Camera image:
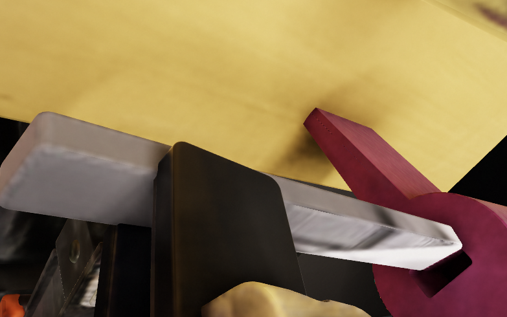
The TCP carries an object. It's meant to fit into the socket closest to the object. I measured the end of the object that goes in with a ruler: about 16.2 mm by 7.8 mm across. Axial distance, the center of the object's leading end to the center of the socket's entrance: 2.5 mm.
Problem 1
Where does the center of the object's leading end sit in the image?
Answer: (437, 248)
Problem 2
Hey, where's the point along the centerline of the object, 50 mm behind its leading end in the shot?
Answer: (340, 226)
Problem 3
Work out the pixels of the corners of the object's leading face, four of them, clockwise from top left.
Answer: (412, 249), (451, 225), (465, 246), (423, 271)
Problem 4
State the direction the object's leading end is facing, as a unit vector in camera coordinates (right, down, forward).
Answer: [0.76, 0.24, 0.61]
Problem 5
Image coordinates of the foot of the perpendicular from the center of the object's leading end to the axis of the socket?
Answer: (435, 267)
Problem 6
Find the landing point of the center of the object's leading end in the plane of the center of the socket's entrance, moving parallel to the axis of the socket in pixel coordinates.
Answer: (441, 248)
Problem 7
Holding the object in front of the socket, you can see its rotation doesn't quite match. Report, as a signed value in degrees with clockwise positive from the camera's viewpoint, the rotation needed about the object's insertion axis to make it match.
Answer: -10 degrees
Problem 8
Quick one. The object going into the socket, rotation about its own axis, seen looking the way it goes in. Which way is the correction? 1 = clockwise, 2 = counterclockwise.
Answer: 2
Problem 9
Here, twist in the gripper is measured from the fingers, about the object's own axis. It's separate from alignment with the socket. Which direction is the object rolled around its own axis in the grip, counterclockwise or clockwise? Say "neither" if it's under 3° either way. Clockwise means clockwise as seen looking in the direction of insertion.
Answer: neither
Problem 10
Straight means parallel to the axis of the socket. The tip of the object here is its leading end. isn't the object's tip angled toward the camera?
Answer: yes
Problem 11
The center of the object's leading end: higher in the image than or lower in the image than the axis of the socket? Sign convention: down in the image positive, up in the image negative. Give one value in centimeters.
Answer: -0.60
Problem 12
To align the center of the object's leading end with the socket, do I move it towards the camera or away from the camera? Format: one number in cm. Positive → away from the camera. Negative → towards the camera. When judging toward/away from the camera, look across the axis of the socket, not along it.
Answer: 0.12
